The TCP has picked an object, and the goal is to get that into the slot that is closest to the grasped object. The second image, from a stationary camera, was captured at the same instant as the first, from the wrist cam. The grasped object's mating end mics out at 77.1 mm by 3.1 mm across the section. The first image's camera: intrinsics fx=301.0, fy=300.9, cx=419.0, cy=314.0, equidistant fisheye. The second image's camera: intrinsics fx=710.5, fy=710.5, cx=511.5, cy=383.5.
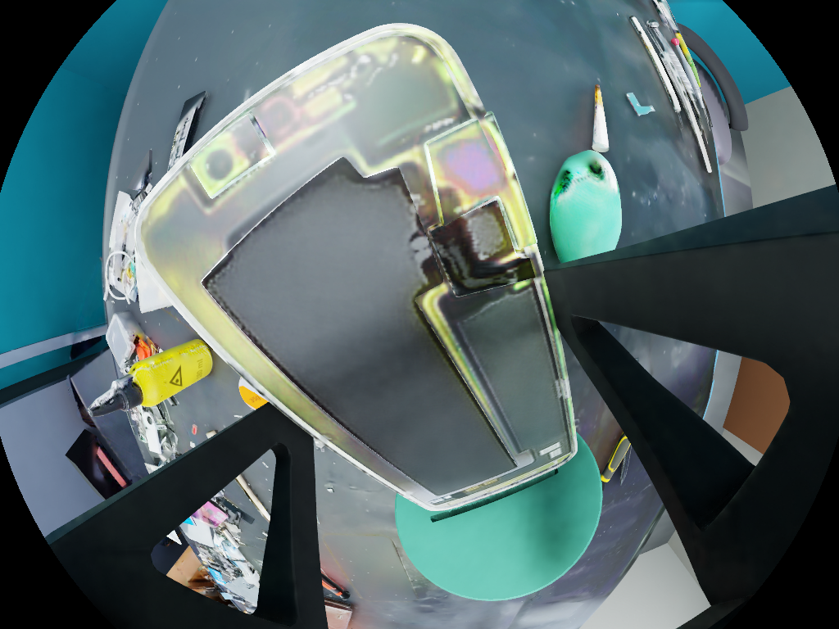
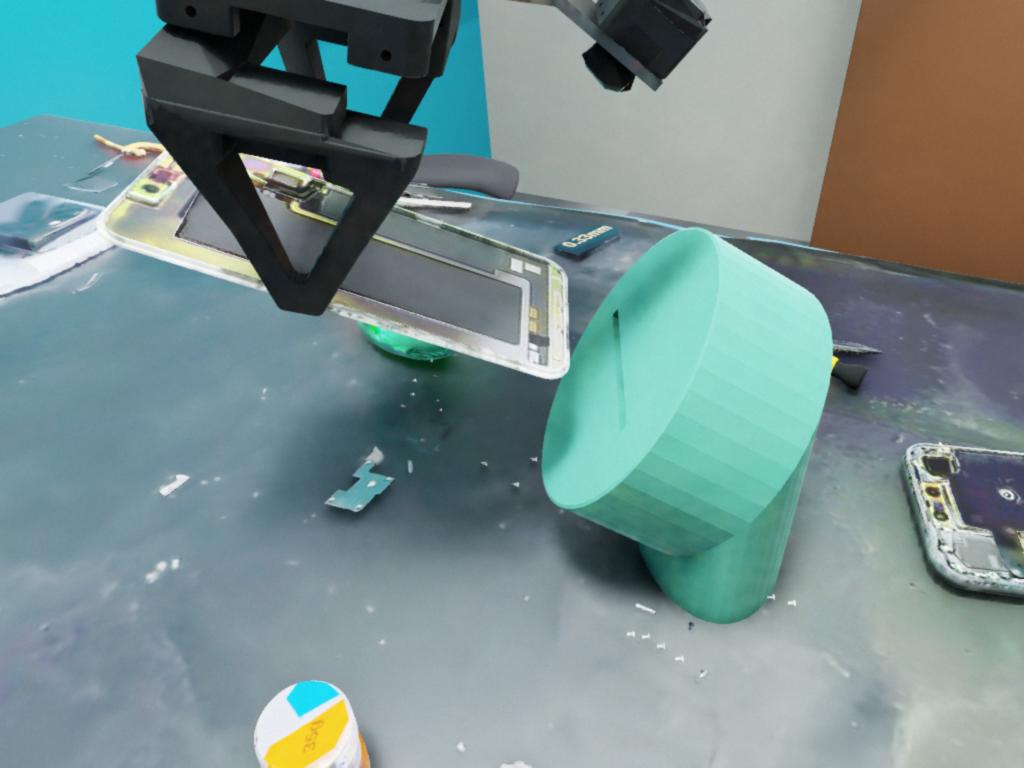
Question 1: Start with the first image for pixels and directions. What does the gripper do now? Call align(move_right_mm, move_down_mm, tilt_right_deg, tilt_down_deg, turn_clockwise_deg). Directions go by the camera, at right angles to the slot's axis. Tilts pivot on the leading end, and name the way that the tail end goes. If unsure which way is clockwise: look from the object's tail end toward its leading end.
align(-9.0, -0.2, 4, 7, -2)
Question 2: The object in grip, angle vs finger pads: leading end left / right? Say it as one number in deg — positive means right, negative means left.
-1
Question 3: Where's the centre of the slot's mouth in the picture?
[493, 498]
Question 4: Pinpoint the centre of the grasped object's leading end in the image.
[504, 488]
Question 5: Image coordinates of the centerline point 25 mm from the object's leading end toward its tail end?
[491, 472]
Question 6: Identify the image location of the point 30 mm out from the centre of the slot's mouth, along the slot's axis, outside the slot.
[484, 489]
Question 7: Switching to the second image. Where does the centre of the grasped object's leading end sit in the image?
[569, 321]
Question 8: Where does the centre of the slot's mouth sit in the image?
[618, 364]
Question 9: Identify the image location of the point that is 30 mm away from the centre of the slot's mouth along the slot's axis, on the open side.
[554, 331]
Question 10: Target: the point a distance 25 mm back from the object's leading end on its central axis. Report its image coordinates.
[511, 300]
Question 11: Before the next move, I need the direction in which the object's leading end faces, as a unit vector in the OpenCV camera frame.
[0.93, 0.30, 0.20]
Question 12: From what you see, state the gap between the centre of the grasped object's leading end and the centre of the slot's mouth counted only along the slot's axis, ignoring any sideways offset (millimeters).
25
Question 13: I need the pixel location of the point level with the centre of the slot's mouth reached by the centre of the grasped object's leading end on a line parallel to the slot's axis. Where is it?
[621, 348]
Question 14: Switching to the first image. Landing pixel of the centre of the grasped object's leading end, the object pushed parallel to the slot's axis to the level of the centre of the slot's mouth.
[509, 495]
